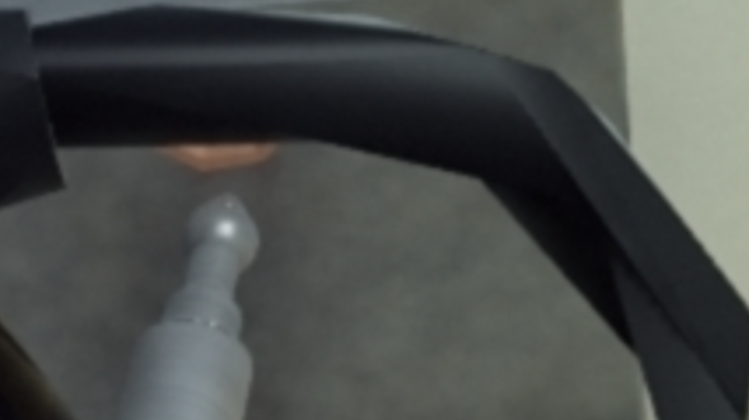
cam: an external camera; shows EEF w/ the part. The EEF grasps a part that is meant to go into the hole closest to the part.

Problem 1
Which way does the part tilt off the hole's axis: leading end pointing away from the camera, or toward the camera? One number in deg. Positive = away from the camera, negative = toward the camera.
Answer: -3.4

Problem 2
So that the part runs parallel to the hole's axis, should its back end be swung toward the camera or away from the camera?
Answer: toward

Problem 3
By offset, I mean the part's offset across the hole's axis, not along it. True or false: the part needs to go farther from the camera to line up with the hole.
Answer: False
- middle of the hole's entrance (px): (217, 108)
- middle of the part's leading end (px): (228, 200)
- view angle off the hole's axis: 39.3 degrees
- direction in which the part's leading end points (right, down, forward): [0.03, -0.73, 0.68]
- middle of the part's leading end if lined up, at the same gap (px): (222, 176)
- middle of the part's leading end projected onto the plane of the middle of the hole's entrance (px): (223, 132)
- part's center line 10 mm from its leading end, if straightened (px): (234, 284)
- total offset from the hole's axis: 2.5 mm
